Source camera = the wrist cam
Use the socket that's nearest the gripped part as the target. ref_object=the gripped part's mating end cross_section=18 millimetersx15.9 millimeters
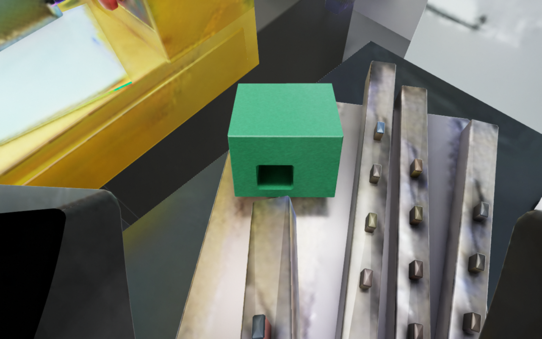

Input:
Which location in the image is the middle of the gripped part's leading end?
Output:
[274, 208]

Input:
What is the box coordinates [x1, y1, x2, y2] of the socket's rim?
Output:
[255, 165, 294, 189]

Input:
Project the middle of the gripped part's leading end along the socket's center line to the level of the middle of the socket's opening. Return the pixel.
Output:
[275, 184]

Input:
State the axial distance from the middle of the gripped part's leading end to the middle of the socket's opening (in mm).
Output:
17

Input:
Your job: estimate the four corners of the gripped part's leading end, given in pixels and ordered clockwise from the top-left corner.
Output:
[251, 200], [289, 193], [296, 215], [261, 221]

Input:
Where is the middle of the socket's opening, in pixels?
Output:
[275, 177]

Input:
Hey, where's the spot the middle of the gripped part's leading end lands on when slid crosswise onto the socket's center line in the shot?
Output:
[274, 201]

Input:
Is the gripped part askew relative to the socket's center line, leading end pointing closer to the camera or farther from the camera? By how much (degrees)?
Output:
1° closer

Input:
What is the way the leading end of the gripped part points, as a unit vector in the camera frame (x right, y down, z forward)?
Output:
[0.03, -0.67, 0.75]

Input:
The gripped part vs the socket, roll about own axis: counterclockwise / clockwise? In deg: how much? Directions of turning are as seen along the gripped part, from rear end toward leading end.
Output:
15° counterclockwise

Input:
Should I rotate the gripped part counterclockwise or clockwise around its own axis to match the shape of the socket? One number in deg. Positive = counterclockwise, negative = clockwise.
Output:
-15

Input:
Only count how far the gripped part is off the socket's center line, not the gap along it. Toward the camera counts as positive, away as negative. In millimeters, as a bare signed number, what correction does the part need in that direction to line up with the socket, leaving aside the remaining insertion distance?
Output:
4

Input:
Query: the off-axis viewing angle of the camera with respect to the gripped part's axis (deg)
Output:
48

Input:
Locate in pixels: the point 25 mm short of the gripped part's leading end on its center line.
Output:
[273, 251]
